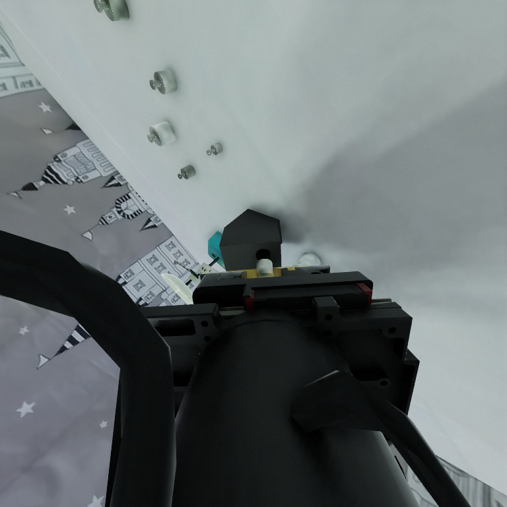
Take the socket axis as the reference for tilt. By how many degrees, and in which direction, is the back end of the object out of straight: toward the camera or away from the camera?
14°, away from the camera

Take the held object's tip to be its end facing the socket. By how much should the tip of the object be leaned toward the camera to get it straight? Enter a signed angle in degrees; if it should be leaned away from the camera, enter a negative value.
-14°
